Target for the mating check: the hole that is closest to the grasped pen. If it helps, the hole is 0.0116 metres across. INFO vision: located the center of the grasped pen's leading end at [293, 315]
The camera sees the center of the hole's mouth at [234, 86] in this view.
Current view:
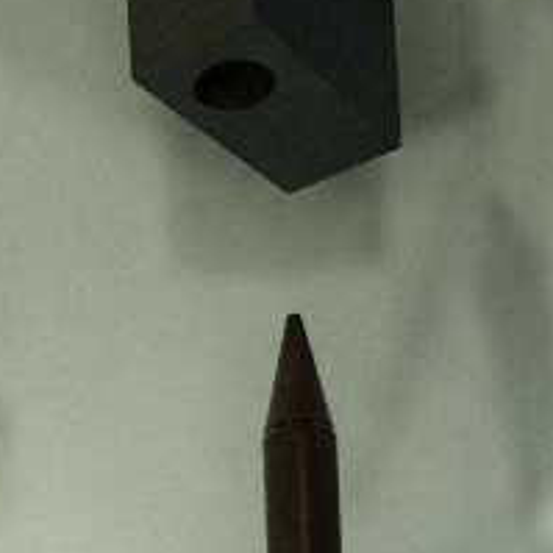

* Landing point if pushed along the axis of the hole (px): [281, 77]
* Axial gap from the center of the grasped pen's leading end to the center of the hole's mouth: 33.9 mm

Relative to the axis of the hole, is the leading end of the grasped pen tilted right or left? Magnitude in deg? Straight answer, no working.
0 degrees
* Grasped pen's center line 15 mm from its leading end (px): [298, 423]
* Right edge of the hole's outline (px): [276, 81]
